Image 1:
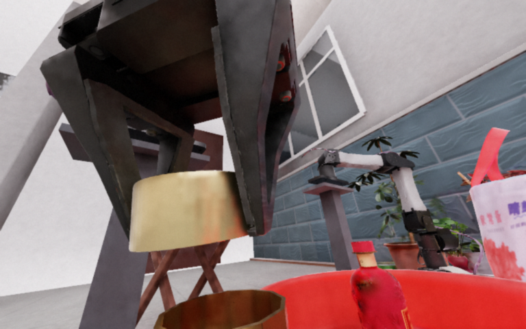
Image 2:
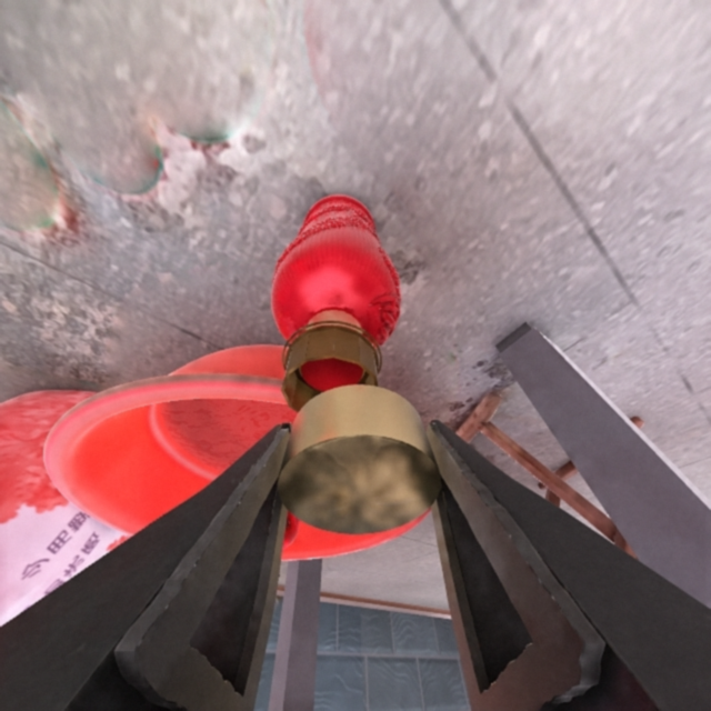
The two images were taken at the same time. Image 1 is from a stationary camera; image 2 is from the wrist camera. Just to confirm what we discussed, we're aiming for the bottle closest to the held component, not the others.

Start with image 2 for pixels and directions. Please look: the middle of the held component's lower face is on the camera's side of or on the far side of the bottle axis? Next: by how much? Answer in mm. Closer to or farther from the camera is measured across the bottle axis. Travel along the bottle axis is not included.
camera's side, 0.8 mm
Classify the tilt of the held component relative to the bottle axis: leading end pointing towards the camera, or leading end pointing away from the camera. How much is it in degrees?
away, 8.4°
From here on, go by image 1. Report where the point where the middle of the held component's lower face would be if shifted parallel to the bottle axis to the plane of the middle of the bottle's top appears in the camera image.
(198, 305)
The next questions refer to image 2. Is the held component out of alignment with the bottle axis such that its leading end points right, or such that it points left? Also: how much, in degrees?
right, 0.6°
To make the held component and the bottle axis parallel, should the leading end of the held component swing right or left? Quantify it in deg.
left, 0.6°
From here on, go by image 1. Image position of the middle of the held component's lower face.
(202, 238)
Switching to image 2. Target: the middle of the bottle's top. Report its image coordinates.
(331, 392)
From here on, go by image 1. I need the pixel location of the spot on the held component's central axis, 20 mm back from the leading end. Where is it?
(201, 189)
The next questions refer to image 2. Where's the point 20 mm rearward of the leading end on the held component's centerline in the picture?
(359, 486)
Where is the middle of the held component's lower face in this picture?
(357, 435)
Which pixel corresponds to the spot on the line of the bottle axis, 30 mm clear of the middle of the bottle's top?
(327, 457)
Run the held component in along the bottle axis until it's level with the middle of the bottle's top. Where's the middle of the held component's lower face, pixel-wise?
(355, 391)
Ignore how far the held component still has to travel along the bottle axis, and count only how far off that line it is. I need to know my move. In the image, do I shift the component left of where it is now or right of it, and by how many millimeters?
Left of it, 10.6 mm
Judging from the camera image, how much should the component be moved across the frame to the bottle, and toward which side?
10.6 mm toward the left
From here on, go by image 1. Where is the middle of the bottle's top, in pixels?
(225, 305)
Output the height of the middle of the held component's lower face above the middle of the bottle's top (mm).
22.0 mm
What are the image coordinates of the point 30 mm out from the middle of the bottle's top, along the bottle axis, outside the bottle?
(226, 214)
